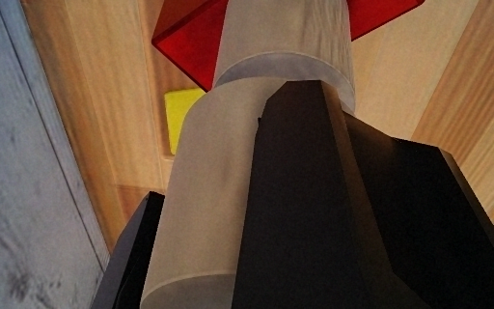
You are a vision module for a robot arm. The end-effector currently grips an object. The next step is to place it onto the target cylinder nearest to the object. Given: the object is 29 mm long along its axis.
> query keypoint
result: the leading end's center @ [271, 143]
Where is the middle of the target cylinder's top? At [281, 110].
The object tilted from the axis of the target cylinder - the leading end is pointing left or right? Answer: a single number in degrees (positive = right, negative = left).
0.5
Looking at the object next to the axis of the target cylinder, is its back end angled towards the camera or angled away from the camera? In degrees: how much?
Towards, 1.0°
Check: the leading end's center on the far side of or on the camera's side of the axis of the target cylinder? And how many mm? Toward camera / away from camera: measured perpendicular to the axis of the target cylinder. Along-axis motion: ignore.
Camera's side, 10 mm
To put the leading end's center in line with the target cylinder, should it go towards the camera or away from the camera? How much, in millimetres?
Away, 10 mm
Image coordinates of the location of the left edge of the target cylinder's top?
[209, 107]
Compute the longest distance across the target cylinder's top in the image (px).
146 px
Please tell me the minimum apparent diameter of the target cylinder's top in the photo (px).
102 px
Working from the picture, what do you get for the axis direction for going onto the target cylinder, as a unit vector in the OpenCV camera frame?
[0.08, -0.78, 0.62]
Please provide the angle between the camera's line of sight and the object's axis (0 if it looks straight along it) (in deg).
49.0°
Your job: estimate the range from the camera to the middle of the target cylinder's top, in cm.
9.5 cm
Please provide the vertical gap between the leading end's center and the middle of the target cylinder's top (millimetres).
17 mm
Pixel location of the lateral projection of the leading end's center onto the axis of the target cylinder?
[278, 180]
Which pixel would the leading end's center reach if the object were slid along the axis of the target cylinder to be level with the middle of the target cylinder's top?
[275, 71]
